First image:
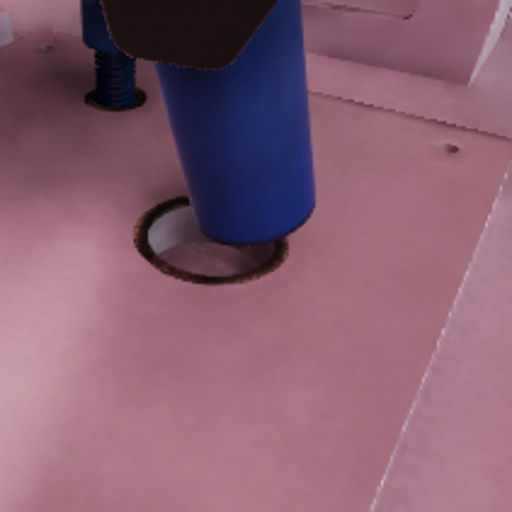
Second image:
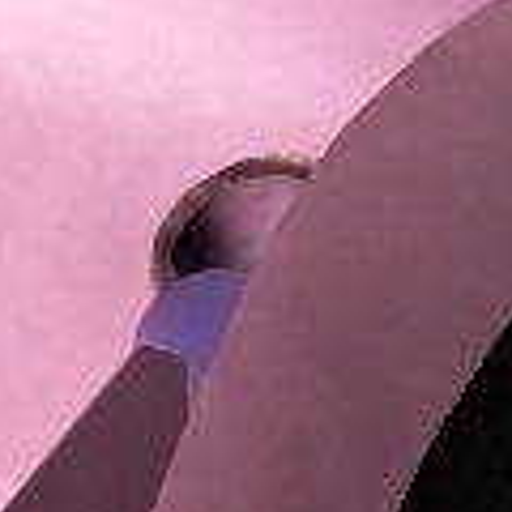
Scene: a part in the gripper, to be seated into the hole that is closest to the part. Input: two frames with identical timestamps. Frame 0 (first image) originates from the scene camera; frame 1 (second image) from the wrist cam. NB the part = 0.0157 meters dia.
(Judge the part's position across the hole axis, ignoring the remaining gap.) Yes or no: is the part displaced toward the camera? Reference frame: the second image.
No

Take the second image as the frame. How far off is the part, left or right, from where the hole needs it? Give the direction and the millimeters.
6.5 mm left

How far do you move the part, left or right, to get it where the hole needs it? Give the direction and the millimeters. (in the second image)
6.5 mm right

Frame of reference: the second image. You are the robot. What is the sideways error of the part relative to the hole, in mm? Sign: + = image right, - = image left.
-6.5 mm

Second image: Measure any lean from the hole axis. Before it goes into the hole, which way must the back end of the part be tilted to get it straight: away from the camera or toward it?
The back end must be tilted 17° away from the camera.
